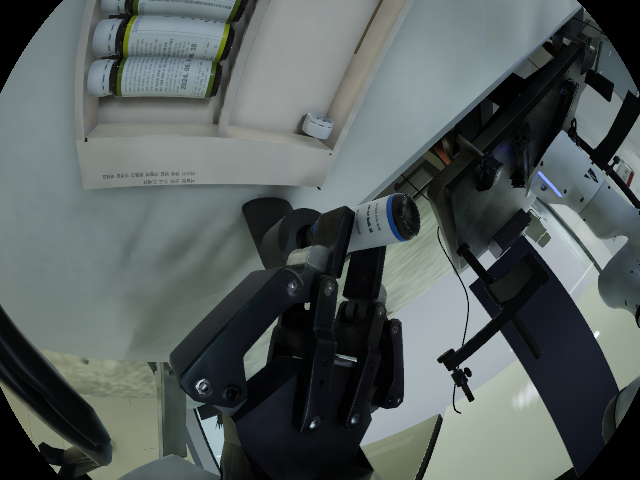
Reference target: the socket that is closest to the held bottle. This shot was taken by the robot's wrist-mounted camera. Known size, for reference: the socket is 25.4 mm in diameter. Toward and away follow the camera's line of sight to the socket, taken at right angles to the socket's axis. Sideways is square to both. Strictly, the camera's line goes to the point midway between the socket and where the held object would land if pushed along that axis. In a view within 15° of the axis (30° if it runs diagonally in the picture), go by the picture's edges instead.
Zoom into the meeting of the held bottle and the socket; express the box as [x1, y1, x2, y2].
[220, 120, 440, 340]
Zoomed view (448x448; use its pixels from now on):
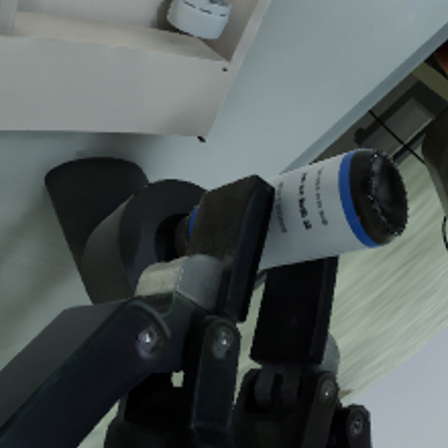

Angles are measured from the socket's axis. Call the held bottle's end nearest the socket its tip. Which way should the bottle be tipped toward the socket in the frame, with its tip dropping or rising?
dropping

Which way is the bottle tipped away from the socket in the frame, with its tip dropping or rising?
rising

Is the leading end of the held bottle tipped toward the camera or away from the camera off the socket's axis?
toward

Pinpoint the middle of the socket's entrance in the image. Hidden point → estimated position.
(187, 248)

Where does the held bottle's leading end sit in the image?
(196, 242)

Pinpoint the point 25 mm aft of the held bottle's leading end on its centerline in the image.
(252, 228)

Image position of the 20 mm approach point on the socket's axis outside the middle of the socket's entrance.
(219, 230)

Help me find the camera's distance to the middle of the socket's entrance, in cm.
16.9 cm

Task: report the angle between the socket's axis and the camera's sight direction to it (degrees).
35.2 deg

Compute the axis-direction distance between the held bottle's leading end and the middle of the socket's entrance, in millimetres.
8.5 mm

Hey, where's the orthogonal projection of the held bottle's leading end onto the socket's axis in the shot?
(200, 241)

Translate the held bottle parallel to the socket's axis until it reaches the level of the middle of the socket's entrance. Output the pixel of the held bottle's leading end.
(183, 249)

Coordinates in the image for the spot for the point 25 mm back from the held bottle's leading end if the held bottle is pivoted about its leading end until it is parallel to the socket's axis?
(241, 218)

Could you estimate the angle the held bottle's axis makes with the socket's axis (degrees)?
10.4 deg

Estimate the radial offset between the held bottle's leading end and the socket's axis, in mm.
1.9 mm
